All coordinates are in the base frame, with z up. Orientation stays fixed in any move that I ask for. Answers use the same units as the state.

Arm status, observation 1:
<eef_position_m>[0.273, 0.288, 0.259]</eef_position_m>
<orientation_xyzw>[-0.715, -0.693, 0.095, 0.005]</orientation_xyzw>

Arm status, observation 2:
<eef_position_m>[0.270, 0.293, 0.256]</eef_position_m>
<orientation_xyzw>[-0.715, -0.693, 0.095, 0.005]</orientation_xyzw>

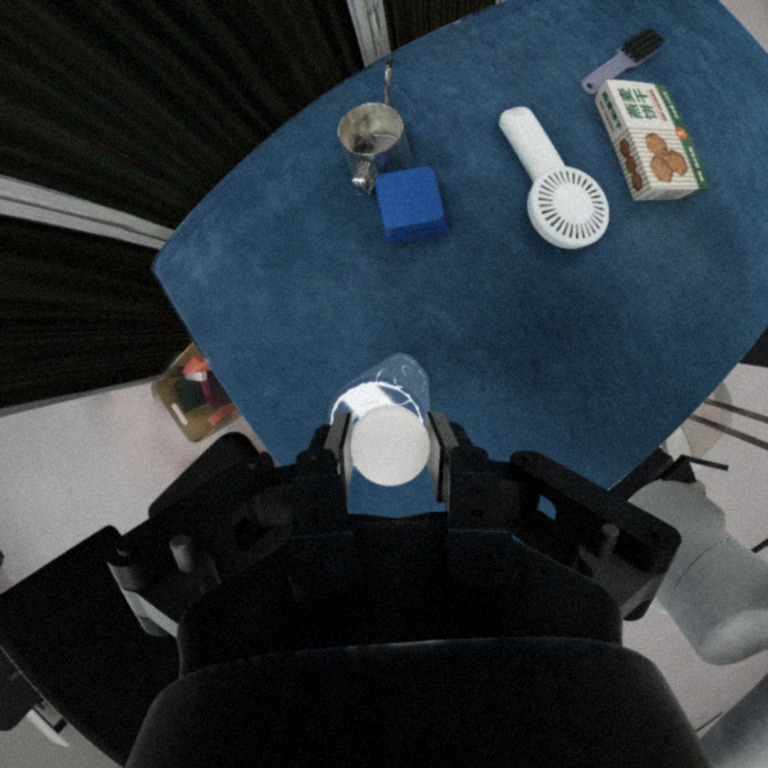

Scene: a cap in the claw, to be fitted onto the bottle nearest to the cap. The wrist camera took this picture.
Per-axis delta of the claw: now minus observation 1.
[-0.003, 0.005, -0.003]

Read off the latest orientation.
[-0.715, -0.693, 0.095, 0.005]
